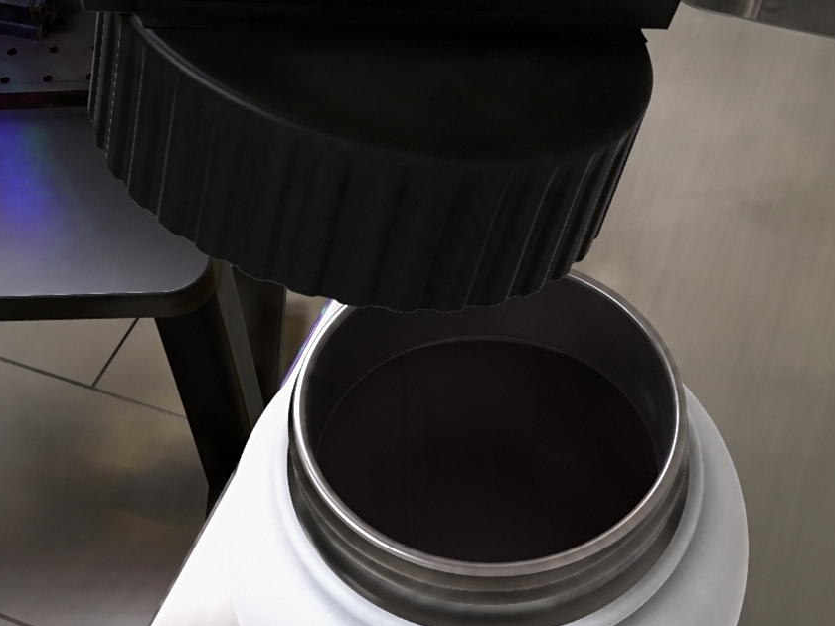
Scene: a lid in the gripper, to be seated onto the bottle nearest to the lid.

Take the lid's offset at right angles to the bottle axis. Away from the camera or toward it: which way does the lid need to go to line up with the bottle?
toward
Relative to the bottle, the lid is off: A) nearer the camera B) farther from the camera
B
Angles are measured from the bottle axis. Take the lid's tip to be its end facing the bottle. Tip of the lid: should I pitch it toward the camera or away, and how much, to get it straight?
Away, 10°
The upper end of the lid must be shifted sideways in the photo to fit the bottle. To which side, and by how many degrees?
Left, 16°
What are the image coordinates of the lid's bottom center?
(354, 139)
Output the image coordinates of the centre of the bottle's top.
(488, 398)
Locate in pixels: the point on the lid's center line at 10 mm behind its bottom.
(371, 74)
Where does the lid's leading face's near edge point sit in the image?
(362, 311)
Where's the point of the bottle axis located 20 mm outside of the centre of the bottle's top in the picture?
(491, 313)
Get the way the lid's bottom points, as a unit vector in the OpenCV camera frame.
[-0.23, 0.70, 0.67]
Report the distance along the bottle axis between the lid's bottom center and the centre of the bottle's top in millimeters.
40 mm
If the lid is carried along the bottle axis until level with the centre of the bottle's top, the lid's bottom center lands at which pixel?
(370, 328)
